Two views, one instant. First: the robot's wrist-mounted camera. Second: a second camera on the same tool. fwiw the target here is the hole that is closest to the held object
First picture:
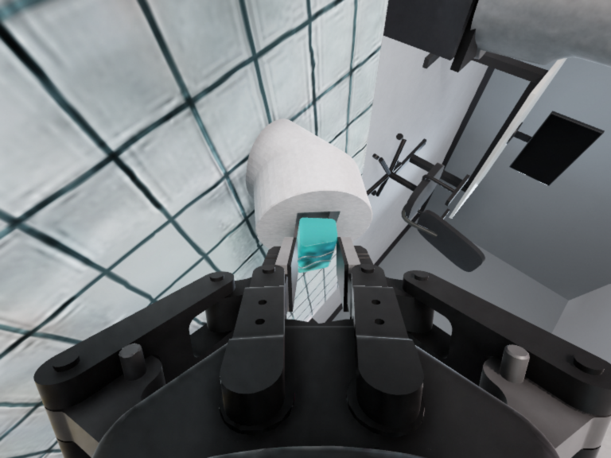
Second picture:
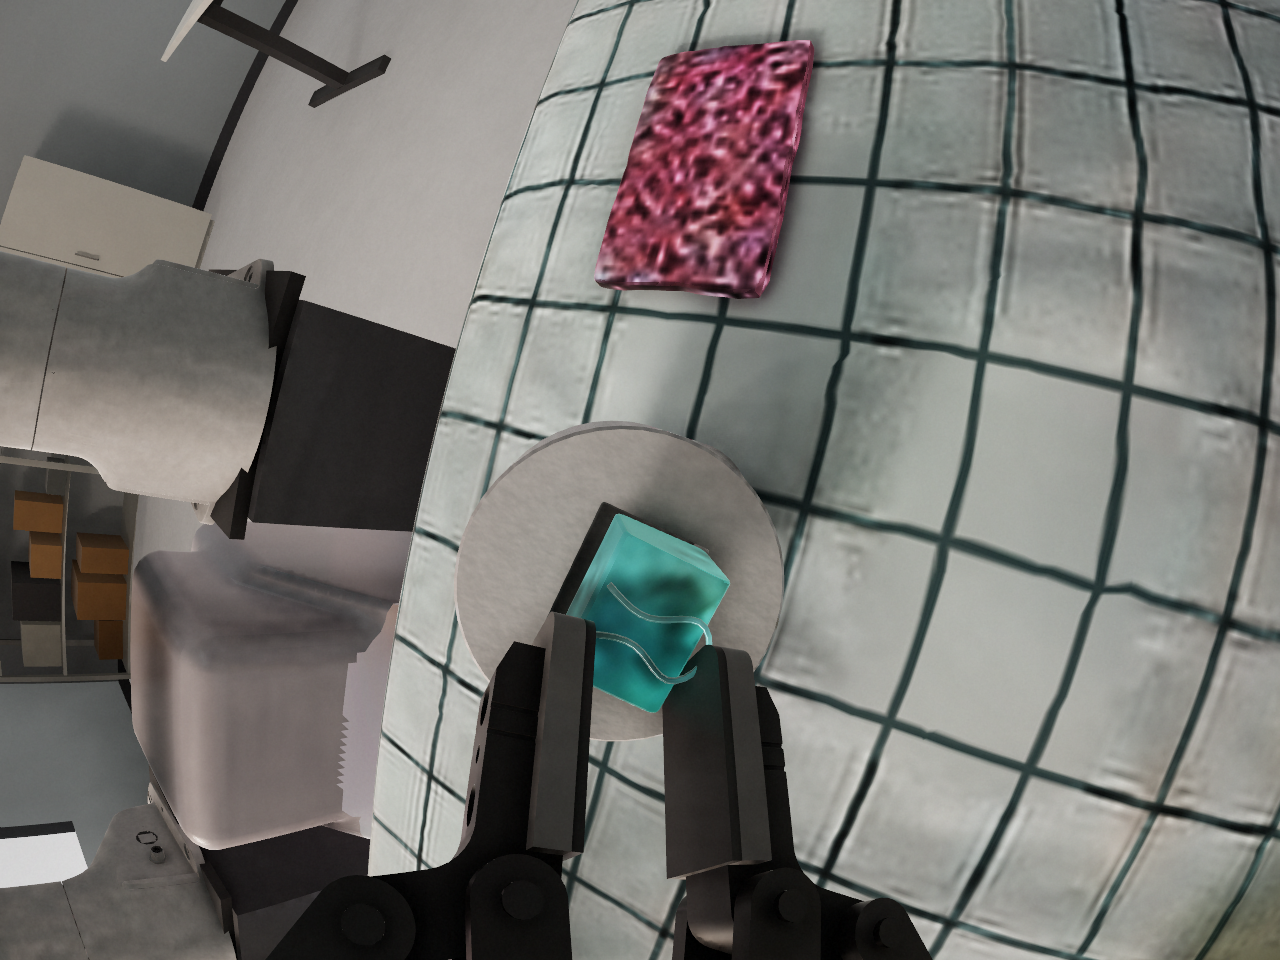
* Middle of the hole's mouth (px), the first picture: (314, 228)
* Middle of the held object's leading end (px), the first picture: (314, 232)
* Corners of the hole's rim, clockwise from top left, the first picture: (297, 212), (340, 211), (329, 241), (292, 243)
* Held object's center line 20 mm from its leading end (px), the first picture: (316, 262)
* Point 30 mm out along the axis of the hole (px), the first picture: (323, 275)
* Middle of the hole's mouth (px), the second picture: (622, 596)
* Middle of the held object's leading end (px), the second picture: (628, 592)
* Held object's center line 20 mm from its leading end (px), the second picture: (647, 638)
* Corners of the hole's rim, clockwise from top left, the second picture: (602, 500), (710, 550), (640, 683), (535, 640)
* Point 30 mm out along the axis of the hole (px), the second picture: (636, 655)
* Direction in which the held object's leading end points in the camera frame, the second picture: [-0.17, -0.21, 0.96]
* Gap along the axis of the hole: 0.18 cm
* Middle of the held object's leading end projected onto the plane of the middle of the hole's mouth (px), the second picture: (628, 590)
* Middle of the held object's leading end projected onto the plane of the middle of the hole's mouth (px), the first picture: (313, 230)
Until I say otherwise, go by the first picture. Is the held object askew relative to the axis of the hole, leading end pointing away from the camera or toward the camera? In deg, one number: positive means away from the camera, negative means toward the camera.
4
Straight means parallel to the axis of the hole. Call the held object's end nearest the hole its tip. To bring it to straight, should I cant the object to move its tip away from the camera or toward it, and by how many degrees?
Tip toward the camera, 4°
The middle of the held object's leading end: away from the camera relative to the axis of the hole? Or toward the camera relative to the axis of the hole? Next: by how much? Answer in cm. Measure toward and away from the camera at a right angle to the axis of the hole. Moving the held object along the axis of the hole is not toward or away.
Away, 0.16 cm
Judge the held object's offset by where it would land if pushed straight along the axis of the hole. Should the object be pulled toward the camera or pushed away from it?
pulled
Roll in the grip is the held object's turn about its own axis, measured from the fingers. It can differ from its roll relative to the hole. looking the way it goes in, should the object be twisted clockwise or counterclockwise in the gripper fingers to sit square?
counterclockwise
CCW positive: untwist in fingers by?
+8°
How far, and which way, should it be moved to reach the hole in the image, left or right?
0.8 mm right
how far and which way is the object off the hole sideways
0.8 mm left
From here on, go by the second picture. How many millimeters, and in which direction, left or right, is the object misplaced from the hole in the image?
1.4 mm, right
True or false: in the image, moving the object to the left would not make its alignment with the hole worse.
True
